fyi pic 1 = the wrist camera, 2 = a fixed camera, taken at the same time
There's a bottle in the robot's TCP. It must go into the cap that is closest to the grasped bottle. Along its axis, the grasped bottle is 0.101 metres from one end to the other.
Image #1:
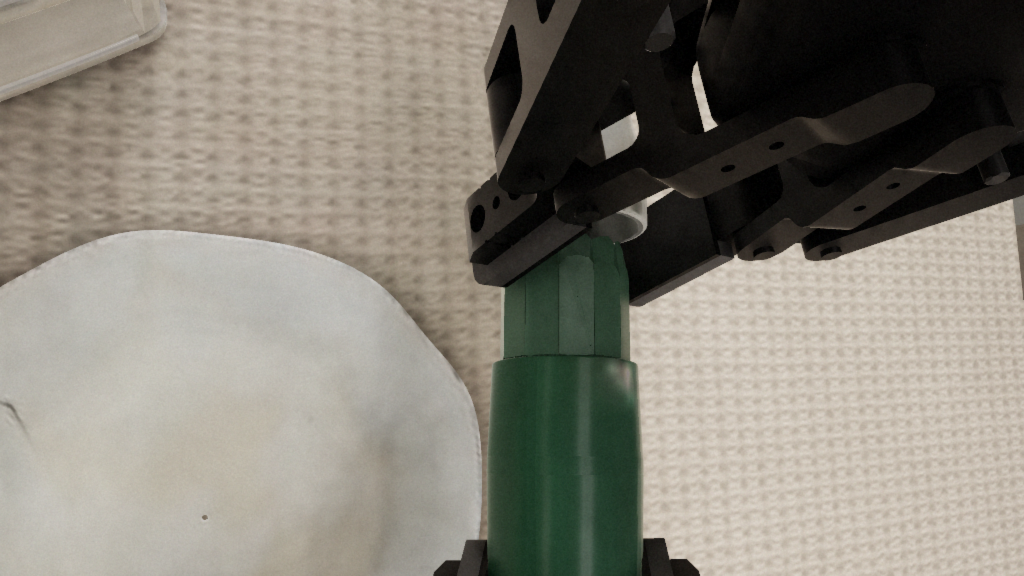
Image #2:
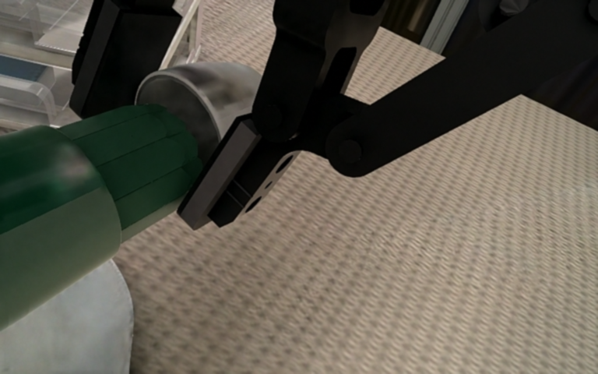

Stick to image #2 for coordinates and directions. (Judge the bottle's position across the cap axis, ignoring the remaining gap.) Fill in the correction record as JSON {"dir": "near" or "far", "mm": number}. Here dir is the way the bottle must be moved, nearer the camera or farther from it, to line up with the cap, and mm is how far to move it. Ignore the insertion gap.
{"dir": "near", "mm": 3.3}

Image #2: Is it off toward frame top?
No

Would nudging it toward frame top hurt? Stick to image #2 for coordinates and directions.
No

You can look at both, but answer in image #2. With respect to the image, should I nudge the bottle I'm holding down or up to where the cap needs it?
up
